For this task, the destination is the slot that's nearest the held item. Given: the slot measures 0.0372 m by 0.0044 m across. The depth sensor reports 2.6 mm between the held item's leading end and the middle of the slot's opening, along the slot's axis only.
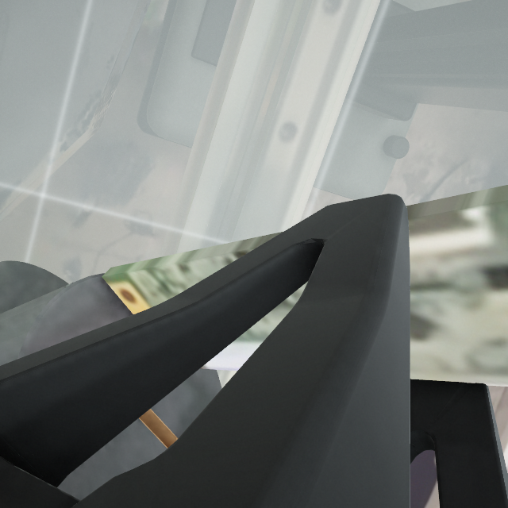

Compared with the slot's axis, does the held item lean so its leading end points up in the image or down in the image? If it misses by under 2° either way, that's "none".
up
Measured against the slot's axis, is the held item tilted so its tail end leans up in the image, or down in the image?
down
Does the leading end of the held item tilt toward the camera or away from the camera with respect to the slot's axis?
away
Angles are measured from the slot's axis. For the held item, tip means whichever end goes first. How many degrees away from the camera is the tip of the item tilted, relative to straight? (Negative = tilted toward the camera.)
16°
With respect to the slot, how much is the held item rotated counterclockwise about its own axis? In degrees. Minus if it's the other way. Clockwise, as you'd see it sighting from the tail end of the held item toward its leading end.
0
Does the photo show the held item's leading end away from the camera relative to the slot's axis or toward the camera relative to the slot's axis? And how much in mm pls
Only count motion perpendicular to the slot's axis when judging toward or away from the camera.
away, 7.0 mm
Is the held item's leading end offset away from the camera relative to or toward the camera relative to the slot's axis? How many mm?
away, 7.0 mm
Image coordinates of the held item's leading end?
[145, 319]
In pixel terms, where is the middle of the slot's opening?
[144, 412]
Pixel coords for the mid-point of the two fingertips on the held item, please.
[411, 295]
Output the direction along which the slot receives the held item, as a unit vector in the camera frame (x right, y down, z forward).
[-0.84, 0.32, 0.44]
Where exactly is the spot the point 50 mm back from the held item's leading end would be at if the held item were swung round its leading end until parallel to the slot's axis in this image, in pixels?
[299, 265]
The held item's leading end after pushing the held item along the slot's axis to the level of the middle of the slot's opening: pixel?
[138, 321]
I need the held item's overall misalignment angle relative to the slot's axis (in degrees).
20°
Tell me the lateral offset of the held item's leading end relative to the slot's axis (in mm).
25.3 mm
